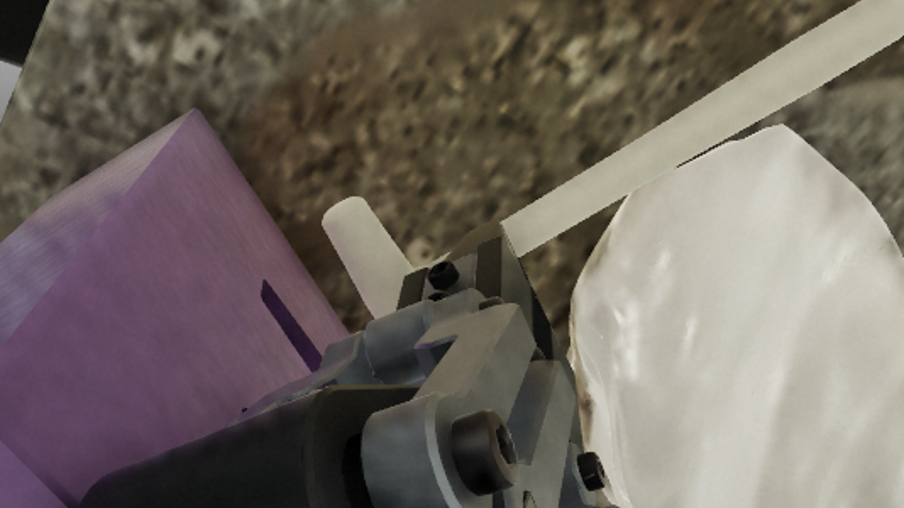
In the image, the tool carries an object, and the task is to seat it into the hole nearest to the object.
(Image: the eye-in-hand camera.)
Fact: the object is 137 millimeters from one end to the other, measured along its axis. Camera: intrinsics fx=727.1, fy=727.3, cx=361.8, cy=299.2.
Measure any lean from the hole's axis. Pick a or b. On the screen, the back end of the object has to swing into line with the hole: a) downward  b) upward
a
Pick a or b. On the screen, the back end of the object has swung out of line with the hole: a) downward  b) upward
b
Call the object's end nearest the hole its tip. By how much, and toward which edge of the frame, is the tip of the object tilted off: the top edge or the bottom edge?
2° toward the bottom edge
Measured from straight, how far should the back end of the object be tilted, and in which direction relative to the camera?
4°, toward the camera
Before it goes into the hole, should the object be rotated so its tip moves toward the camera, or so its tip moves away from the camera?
It should be rotated so its tip moves away from the camera.
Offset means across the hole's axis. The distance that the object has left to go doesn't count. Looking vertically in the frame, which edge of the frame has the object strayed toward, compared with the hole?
The top edge
